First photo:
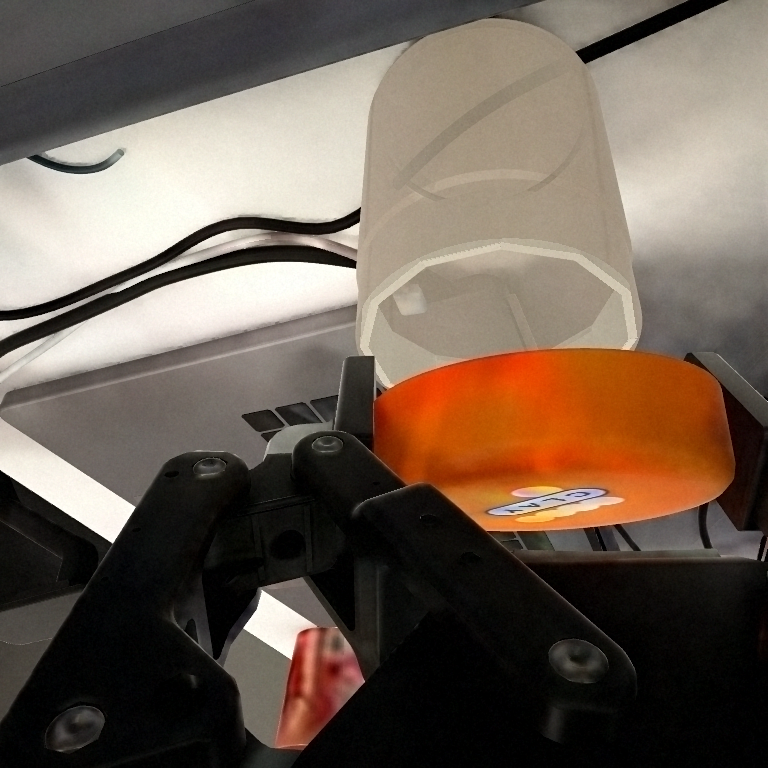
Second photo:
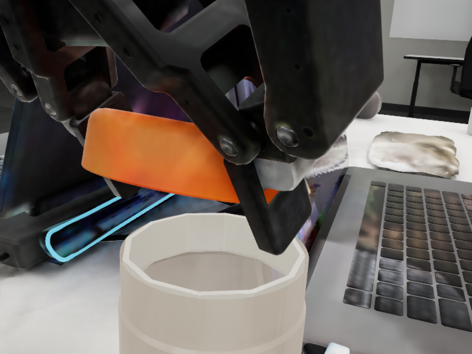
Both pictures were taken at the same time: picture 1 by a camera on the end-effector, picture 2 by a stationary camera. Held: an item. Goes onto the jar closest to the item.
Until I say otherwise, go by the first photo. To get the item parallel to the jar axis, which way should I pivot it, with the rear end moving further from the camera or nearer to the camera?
Nearer
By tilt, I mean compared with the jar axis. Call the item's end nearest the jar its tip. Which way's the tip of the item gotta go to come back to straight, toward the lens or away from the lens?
Away
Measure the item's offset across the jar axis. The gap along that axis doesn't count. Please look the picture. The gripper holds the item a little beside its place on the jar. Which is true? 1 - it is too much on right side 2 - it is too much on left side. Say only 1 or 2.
1
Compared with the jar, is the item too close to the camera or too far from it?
Too close
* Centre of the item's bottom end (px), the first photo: [536, 414]
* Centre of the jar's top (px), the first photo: [495, 342]
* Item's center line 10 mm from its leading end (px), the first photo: [540, 460]
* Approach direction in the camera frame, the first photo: [0.03, -0.82, 0.57]
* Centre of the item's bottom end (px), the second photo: [190, 181]
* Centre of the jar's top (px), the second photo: [214, 246]
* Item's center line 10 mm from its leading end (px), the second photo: [195, 153]
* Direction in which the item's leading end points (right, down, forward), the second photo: [-0.18, 0.98, 0.08]
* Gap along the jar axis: 24 mm
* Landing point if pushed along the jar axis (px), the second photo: [188, 245]
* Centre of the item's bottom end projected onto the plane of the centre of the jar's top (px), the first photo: [527, 326]
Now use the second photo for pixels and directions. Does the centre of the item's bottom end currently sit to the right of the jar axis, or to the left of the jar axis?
Left
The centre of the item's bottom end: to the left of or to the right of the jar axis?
Left
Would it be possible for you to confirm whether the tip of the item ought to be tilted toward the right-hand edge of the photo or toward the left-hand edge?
It ought to be tilted toward the right-hand edge.
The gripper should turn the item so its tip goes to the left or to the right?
So the tip goes to the right.
